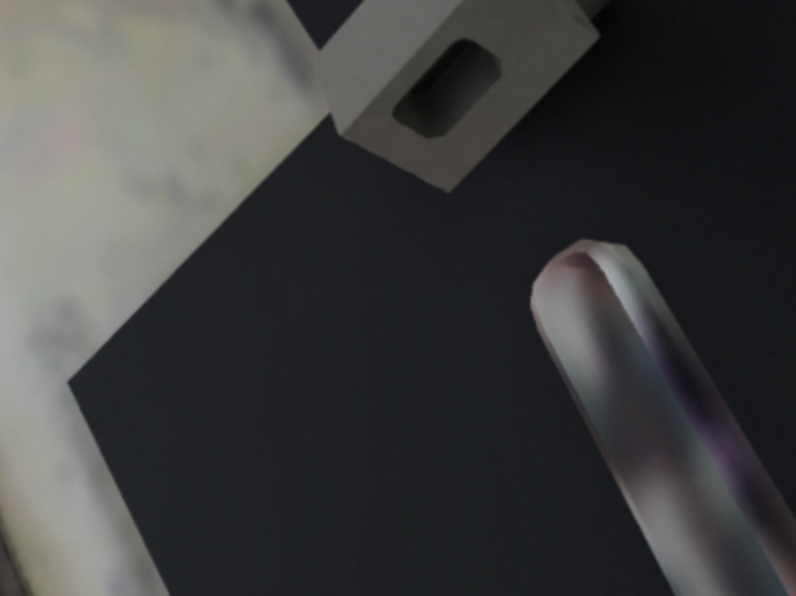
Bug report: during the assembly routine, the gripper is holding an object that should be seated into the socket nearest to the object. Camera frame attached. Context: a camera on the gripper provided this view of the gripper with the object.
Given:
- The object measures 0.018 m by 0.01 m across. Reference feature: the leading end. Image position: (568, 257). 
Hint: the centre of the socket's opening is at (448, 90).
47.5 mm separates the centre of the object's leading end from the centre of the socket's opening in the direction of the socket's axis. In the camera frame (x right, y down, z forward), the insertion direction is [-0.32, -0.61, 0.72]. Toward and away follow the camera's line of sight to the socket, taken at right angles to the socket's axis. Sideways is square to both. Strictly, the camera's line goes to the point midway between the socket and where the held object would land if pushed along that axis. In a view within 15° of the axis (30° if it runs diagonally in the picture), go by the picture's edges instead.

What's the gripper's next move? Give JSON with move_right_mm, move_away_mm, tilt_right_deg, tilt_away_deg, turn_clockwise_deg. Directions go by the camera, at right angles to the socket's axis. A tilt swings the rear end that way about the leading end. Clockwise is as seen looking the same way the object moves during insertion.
{"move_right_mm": -5.1, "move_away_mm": -2.4, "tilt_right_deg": -1, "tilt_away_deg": -15, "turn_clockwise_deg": 8}

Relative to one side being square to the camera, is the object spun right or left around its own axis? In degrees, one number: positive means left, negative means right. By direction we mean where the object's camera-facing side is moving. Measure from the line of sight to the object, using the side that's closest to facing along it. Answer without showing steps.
31

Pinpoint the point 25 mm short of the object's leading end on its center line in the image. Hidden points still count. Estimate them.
(644, 394)

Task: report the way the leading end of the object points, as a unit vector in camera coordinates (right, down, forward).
[-0.41, -0.75, 0.52]

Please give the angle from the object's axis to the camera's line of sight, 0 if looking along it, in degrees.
64

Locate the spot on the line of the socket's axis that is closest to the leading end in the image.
(534, 263)

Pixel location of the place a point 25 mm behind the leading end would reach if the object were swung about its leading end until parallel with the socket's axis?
(632, 378)

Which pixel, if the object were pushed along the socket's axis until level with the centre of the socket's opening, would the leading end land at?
(477, 86)

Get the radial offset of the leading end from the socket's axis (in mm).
5.6
